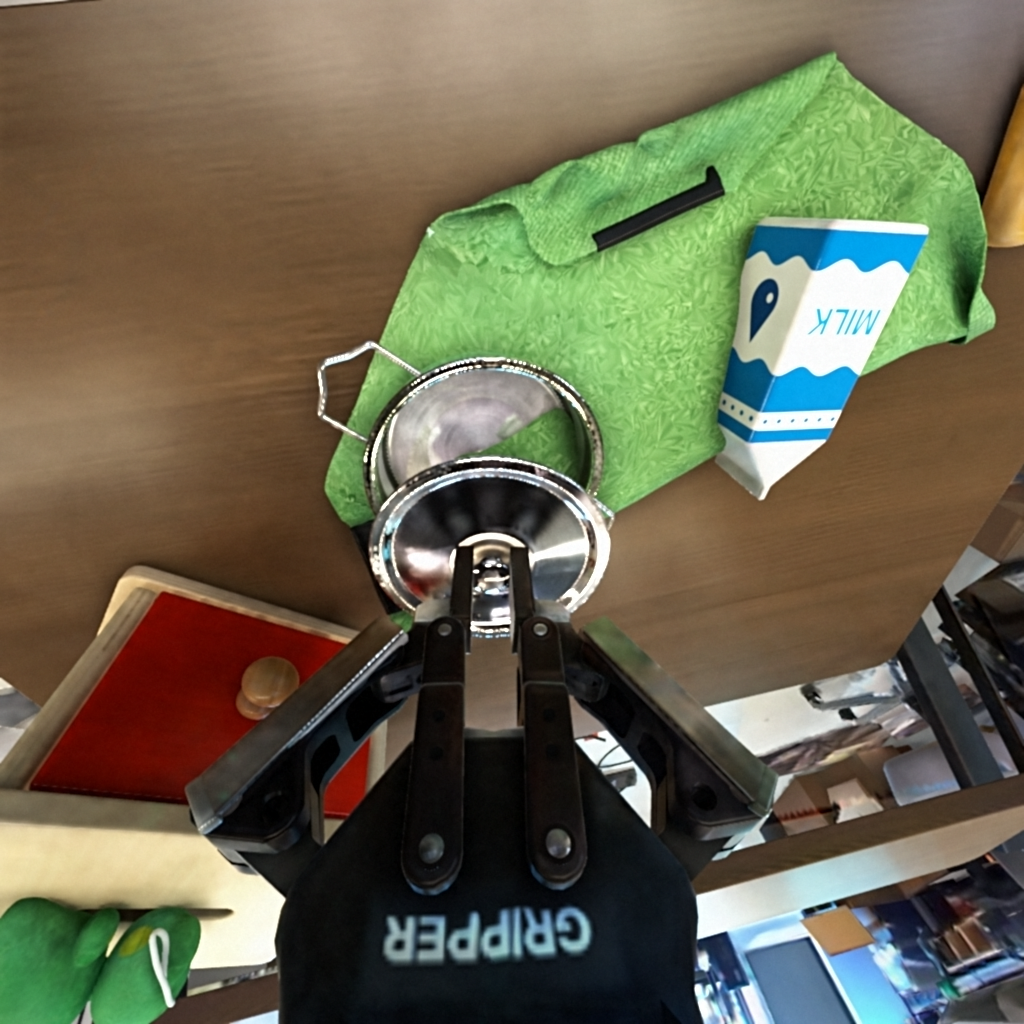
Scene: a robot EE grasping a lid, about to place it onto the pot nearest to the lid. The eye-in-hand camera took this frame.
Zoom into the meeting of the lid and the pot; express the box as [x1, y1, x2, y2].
[250, 280, 710, 740]
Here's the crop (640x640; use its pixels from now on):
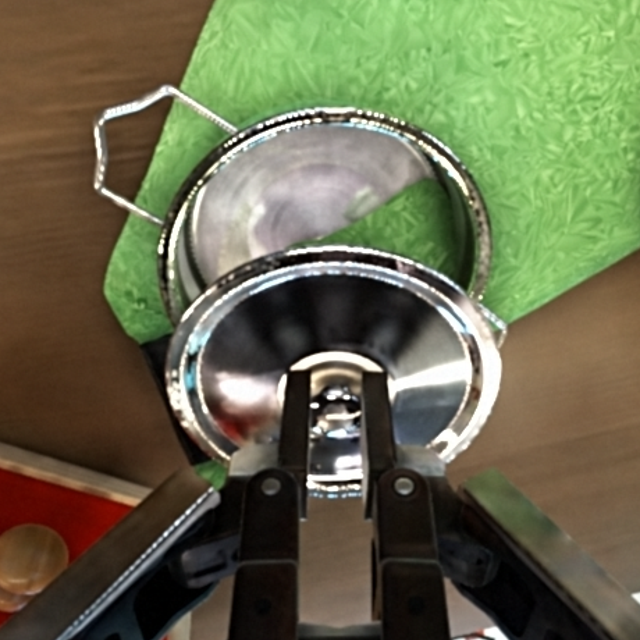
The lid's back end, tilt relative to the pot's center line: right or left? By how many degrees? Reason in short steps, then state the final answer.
Leading end at (335, 386)
10 mm back along its center line: (335, 409)
If it were straight, that would be at (340, 408)
The difference has a component of 4.8 px left
At about 3.46 px/mm, that's 4.8 / 3.46 = 1.4 mm
Its back end leans asin(1.4 / 10) = 8° that way, so its leading end points right
=> left, 8 deg
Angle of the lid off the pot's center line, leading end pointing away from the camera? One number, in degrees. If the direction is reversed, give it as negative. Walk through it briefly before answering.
Leading end at (335, 386)
10 mm back along its center line: (335, 409)
If it were straight, that would be at (340, 408)
The difference has a component of 0.3 px farther from the camera
At about 2.53 px/mm, that's 0.3 / 2.53 = 0.1 mm
Its back end leans asin(0.1 / 10) = 1° that way, so its leading end points closer to the camera
=> -1
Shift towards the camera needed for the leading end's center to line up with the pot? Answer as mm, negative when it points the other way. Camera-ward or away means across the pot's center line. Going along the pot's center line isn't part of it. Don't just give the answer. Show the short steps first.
Leading end at (335, 386), pot at (332, 278)
Gap along the axis ≈ 12.9 mm
Pushed straight on, it lands at (330, 360)
Its miss has a component of 78.5 px farther from the camera
Scale that way ≈ 2.67 px/mm
Offset = 78.5 / 2.67 = 29.4 mm
=> +29.4
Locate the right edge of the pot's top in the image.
(495, 242)
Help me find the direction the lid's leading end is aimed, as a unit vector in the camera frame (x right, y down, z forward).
[-0.04, -0.60, 0.80]
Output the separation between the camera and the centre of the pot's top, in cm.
17.6 cm
